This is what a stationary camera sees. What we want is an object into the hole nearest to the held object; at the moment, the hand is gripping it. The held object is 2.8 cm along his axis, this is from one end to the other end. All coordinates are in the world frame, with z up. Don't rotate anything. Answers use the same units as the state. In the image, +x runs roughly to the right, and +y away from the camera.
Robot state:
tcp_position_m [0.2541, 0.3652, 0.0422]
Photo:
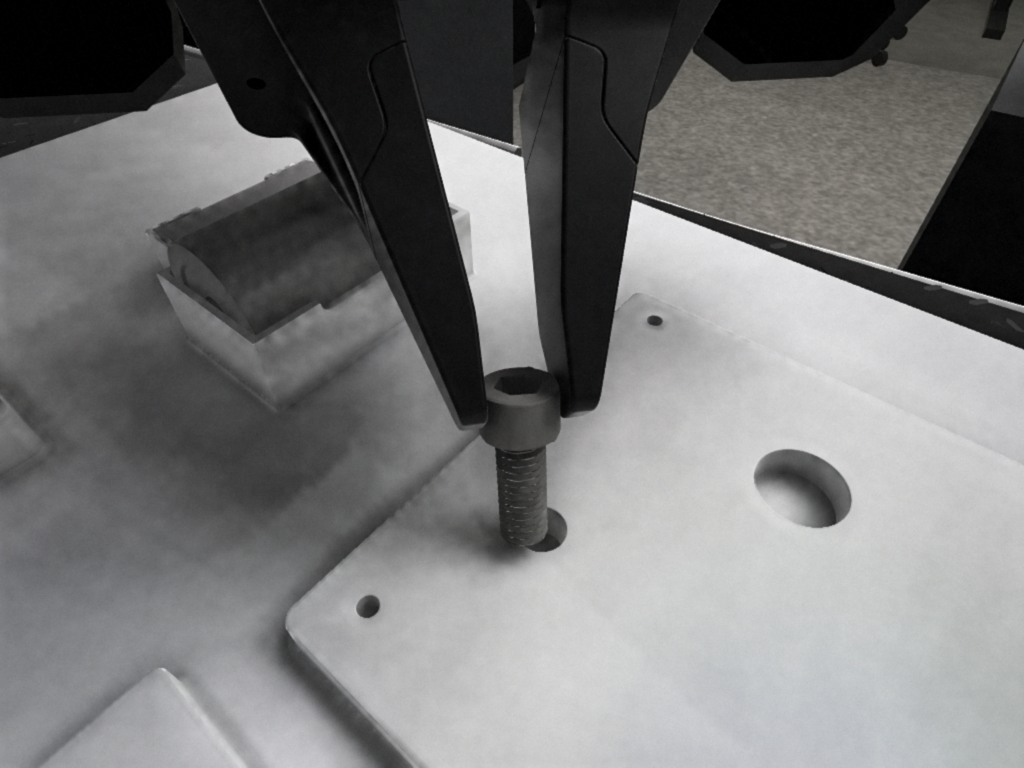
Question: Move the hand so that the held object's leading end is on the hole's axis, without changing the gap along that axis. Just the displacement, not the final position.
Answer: [0.0028, 0.0028, 0.0000]
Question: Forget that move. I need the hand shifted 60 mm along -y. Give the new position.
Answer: [0.2541, 0.3052, 0.0422]
